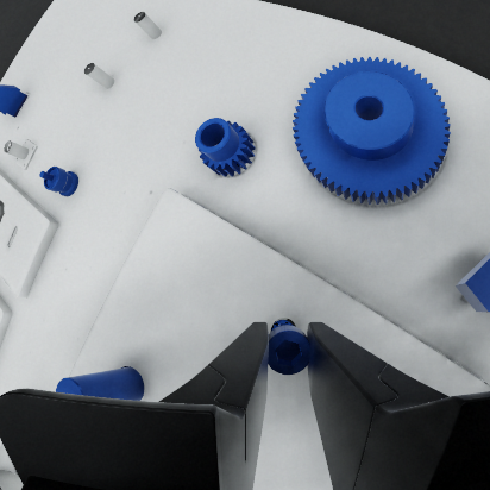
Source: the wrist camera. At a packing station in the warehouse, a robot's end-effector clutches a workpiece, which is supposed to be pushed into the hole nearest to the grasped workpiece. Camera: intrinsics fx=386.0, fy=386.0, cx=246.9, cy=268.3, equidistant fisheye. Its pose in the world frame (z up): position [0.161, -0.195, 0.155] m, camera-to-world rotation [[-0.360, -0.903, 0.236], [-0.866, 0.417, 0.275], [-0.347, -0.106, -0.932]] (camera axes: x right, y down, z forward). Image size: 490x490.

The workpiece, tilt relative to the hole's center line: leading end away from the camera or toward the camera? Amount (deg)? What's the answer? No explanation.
Away, 16.7°
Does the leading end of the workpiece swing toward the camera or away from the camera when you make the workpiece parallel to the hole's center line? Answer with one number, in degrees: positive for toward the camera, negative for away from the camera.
+16.7
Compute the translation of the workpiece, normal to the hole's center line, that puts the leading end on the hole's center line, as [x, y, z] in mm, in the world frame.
[0.1, 0.4, 0.0]
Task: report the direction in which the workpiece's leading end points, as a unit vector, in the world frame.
[0.28, 0.23, -0.93]
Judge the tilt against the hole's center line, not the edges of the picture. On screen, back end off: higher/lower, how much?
Lower, 12.8°
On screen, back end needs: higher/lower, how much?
Higher, 12.8°
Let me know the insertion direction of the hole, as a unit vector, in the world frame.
[0.00, 0.00, -1.00]
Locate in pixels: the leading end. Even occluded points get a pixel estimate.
(282, 330)
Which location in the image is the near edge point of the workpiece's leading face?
(294, 327)
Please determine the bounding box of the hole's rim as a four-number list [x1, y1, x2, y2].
[271, 317, 296, 343]
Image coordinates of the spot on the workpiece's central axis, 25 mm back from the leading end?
(287, 349)
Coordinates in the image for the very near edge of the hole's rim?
(296, 328)
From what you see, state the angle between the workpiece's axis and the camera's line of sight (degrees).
12.9°
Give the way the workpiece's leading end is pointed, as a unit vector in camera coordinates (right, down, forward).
[0.03, -0.06, 1.00]
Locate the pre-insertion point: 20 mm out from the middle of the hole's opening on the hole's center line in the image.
(267, 333)
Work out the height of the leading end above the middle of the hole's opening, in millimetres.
3.6 mm
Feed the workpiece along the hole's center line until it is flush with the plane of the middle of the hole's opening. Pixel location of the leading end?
(285, 330)
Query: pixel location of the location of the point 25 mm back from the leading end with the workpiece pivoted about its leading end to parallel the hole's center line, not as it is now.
(259, 335)
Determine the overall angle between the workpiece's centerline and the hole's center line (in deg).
20.9°
